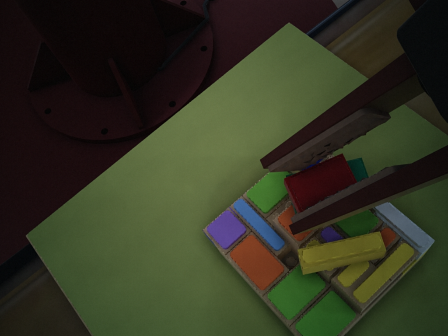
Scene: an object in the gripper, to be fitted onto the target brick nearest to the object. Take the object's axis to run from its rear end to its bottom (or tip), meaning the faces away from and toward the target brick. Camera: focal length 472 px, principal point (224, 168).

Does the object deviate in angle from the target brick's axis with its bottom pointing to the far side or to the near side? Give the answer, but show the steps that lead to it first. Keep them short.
If it were straight, the object would be seen about 23° from end-on
It's seen about 12° from end-on
Its rear end leans 23 - 12 = 11° to the near side, so its bottom points to the far side
=> far side
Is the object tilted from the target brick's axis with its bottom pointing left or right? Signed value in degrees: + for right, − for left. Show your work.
Bottom at (320, 189)
10 mm back along its center line: (322, 184)
If it were straight, that would be at (320, 178)
The difference has a component of 2.3 px right
At about 2.76 px/mm, that's 2.3 / 2.76 = 0.8 mm
Its rear end leans asin(0.8 / 10) = 5° that way, so its bottom points left
=> -5
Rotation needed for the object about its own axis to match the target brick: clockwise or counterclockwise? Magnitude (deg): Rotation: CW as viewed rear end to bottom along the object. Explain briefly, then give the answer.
Across its bottom, its midline runs from (311, 171) to (329, 207)
Matched to the target brick, that would run from (315, 170) to (325, 209)
So it's rolled about 11° counterclockwise
=> 11° clockwise
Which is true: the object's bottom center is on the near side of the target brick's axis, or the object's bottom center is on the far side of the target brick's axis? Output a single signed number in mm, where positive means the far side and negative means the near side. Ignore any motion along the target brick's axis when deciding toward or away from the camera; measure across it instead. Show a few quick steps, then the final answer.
Bottom at (320, 189), target brick at (328, 181)
Gap along the axis ≈ 4.5 mm
Pushed straight on, it lands at (320, 194)
Its miss has a component of 13.3 px to the near side
Scale that way ≈ 2.3 px/mm
Offset = 13.3 / 2.3 = 5.8 mm
=> -5.8
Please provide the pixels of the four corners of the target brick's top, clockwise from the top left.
(288, 174), (360, 157), (371, 188), (296, 205)
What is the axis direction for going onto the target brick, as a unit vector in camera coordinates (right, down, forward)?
[0.17, 0.43, 0.89]
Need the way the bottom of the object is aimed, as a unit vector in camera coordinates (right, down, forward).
[0.11, 0.23, 0.97]
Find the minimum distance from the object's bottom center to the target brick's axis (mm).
6.6
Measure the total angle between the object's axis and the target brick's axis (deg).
13
